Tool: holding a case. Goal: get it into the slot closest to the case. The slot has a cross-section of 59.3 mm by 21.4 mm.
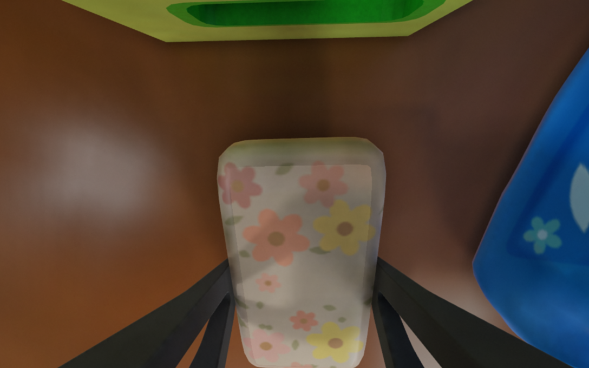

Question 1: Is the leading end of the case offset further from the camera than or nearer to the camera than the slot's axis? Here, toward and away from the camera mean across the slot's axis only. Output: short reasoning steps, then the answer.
Leading end at (298, 139), slot at (301, 13)
Gap along the axis ≈ 33.7 mm
Pushed straight in, it lands at (300, 18)
Its miss has a component of 4.8 px further from the camera
Scale that way ≈ 0.98 px/mm
Offset = 4.8 / 0.98 = 4.9 mm
=> further

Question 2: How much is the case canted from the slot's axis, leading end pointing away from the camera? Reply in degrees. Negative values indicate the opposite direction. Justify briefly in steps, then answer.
Leading end at (298, 139)
50 mm back along its center line: (301, 262)
If it were straight, that would be at (296, 263)
The difference has a component of 1.1 px further from the camera
At about 1.37 px/mm, that's 1.1 / 1.37 = 0.8 mm
Its rear end leans asin(0.8 / 50) = 1° that way, so its leading end points nearer to the camera
=> -1

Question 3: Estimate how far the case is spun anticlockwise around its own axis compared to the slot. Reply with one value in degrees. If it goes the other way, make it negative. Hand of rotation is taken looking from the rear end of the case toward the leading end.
-1

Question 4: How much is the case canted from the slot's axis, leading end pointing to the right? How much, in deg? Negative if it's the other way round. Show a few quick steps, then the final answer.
Leading end at (298, 139)
50 mm back along its center line: (301, 262)
If it were straight, that would be at (296, 263)
The difference has a component of 4.1 px to the right
At about 2.39 px/mm, that's 4.1 / 2.39 = 1.7 mm
Its rear end leans asin(1.7 / 50) = 2° that way, so its leading end points to the left
=> -2

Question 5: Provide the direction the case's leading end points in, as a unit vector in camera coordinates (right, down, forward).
[-0.05, -0.90, -0.43]
